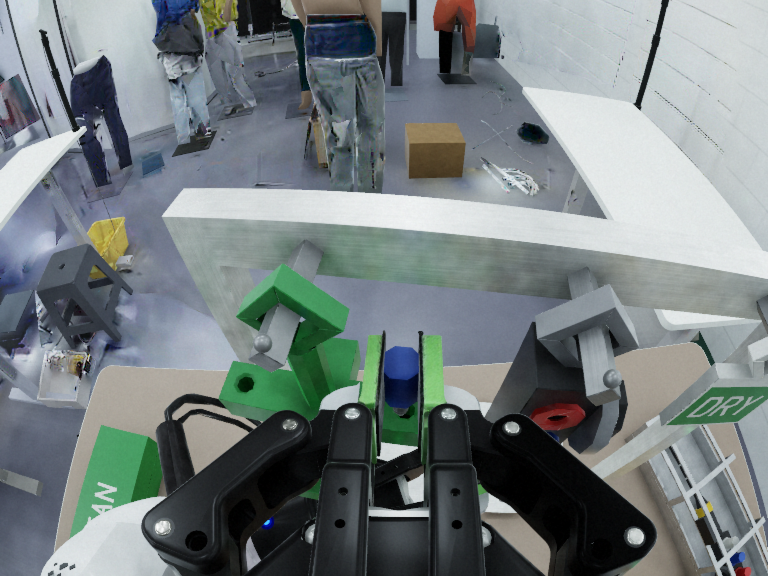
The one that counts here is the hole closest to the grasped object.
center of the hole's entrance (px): (405, 408)
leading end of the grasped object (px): (400, 412)
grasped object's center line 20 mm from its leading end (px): (400, 388)
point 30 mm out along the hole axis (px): (407, 380)
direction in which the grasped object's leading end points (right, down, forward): [0.03, 0.74, 0.67]
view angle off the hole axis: 23°
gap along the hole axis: 11.2 mm
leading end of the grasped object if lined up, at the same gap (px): (406, 399)
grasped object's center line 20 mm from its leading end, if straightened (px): (401, 393)
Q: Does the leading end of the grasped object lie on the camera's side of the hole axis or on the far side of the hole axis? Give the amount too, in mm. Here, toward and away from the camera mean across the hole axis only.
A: 6.7 mm to the camera's side
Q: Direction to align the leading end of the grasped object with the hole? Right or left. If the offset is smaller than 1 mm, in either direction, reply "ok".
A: right
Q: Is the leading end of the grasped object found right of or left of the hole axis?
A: left
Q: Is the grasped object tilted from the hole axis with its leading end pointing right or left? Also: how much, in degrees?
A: 1° right
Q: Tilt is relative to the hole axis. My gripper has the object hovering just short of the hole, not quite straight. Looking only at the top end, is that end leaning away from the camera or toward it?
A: Away from the camera.
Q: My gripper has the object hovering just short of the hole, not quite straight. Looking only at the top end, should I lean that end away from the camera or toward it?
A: Toward the camera.
